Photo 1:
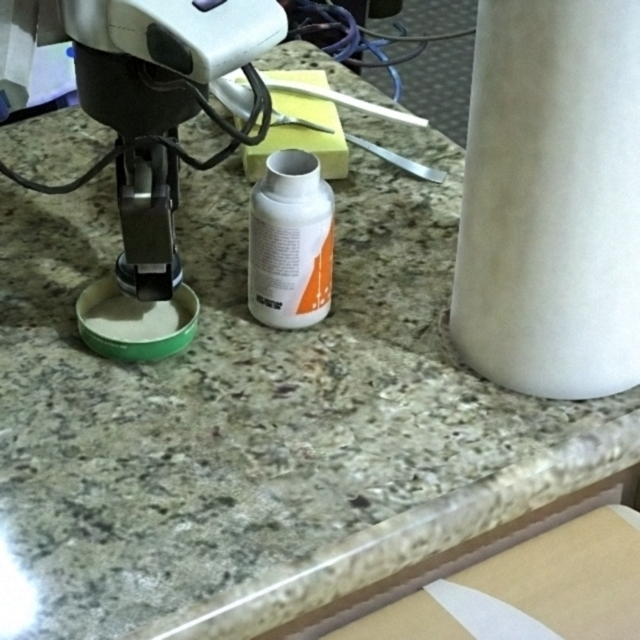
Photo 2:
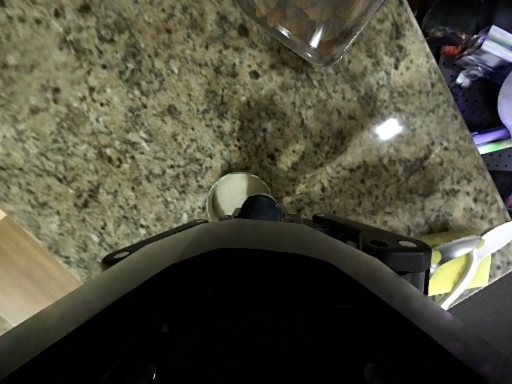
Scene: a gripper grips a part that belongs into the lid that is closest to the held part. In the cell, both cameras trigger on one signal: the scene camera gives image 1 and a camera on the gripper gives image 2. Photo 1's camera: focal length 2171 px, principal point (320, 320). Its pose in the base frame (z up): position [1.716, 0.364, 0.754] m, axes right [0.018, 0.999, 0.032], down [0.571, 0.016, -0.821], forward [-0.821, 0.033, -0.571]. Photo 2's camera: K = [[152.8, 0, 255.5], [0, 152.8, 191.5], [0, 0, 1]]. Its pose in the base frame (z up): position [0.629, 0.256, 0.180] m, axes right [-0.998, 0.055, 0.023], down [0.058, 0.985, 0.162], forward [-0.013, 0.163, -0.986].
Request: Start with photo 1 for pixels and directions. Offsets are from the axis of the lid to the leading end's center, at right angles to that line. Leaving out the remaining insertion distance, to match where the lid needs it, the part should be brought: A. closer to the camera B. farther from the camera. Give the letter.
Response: A
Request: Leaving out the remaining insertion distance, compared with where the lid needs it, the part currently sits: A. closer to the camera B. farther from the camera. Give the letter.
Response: B
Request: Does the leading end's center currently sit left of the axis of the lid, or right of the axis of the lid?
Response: Right
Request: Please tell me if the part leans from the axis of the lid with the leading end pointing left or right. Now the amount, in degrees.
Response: Right, 2°
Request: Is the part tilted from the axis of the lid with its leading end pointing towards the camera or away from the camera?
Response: Away
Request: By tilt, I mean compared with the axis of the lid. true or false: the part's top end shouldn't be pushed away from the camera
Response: false
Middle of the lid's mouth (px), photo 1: (137, 305)
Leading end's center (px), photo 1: (149, 280)
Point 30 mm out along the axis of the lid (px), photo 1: (136, 263)
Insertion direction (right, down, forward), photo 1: [-0.03, 0.82, 0.57]
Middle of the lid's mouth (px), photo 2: (240, 206)
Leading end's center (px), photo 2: (260, 211)
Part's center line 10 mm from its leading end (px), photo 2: (260, 213)
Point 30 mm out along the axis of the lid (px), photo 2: (237, 214)
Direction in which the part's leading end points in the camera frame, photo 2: [0.05, -0.14, 0.99]
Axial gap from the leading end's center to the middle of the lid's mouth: 3.7 mm
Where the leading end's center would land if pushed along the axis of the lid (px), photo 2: (260, 210)
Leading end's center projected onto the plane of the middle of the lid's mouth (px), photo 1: (149, 285)
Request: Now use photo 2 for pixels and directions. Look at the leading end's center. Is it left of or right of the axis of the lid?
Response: Right
